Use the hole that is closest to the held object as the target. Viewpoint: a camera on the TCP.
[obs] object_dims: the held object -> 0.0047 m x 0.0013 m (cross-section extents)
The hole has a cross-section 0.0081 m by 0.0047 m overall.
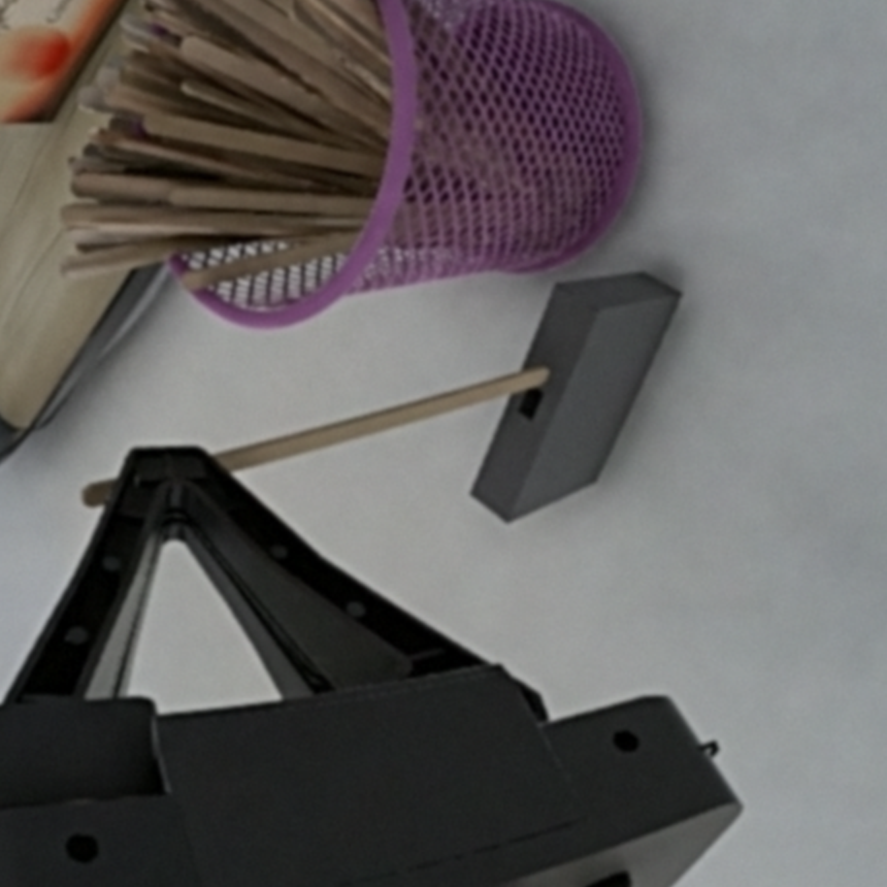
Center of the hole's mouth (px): (530, 402)
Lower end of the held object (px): (545, 373)
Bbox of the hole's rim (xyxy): [517, 383, 544, 421]
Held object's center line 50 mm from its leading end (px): (367, 424)
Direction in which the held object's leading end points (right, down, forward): [0.76, -0.11, 0.64]
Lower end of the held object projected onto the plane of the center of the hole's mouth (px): (550, 372)
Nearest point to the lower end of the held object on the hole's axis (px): (526, 403)
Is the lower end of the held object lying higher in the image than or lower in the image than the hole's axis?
Higher
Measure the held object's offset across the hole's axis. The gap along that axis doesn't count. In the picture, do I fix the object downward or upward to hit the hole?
Fix it downward in the picture.
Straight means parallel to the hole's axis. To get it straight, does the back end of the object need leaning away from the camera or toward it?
Toward the camera
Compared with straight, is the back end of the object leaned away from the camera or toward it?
Away from the camera
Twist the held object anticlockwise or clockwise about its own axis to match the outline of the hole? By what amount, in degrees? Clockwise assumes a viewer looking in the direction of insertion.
Hard to tell from this view: probably between 5° clockwise and 25° anticlockwise. A closer look or another angle would help.
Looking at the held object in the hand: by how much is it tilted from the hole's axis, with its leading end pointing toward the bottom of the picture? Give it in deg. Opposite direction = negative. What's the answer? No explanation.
-1
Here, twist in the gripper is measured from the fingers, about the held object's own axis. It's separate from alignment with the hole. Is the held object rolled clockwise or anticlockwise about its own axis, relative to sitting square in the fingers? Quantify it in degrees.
Unclear from this view: somewhere between 9° clockwise and 22° anticlockwise. A closer look or another angle would help.
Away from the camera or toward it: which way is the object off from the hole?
toward
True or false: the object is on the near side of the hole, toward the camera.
True
